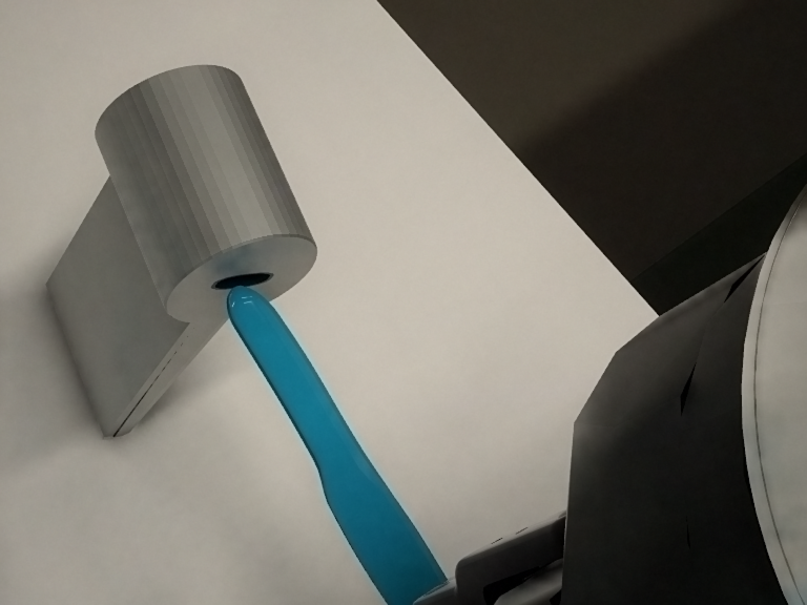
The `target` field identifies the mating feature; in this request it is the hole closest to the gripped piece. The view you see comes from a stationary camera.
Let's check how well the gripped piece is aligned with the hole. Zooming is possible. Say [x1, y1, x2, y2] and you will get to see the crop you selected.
[140, 200, 420, 480]
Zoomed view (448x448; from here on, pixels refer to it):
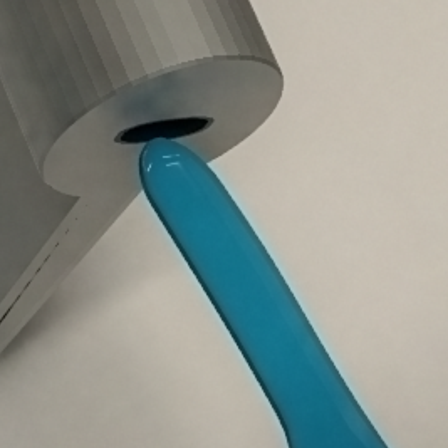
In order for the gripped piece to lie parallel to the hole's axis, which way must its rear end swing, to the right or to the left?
Left
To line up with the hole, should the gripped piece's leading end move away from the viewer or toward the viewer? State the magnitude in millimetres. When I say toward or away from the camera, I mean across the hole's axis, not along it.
Away, 2 mm
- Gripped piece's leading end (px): [154, 141]
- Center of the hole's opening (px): [164, 130]
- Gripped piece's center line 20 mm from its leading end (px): [226, 258]
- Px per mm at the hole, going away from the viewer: 2.9
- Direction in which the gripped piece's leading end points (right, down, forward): [-0.52, -0.79, 0.33]
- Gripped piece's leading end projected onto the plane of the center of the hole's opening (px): [149, 129]
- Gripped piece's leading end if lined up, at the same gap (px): [169, 142]
